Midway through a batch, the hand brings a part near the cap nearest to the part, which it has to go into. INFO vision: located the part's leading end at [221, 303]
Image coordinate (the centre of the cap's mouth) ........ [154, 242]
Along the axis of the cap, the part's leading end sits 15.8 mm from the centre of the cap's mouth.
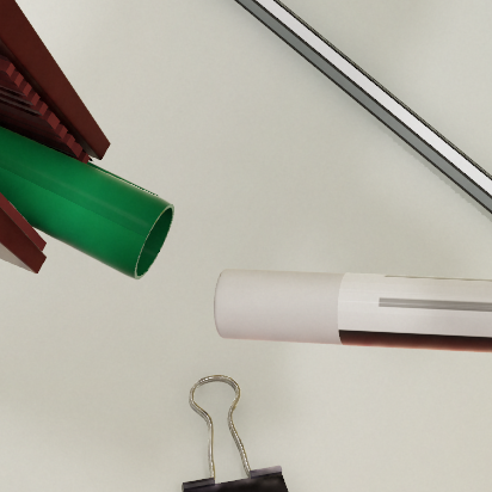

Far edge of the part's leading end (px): [231, 306]
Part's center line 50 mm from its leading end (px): [483, 315]
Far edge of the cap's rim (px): [161, 245]
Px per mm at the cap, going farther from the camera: 1.1
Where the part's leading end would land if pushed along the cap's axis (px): [148, 267]

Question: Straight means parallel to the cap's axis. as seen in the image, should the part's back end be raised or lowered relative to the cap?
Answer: it should be lowered.

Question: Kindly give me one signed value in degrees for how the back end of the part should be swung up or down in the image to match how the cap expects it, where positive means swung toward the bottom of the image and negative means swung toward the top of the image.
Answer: +23°

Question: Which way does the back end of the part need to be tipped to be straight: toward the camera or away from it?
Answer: The back end needs to be tipped away from the camera.

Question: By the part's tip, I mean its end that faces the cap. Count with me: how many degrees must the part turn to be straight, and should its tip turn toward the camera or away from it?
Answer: 6 degrees, toward the camera.

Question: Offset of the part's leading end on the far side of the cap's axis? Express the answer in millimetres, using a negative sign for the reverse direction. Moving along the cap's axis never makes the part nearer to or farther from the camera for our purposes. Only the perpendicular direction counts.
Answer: +5

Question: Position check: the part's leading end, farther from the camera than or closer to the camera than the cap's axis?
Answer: Farther

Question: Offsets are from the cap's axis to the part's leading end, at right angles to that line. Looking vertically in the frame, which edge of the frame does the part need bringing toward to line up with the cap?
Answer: The top edge

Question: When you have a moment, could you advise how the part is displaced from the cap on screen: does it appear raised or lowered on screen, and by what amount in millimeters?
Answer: Lowered, 5 mm
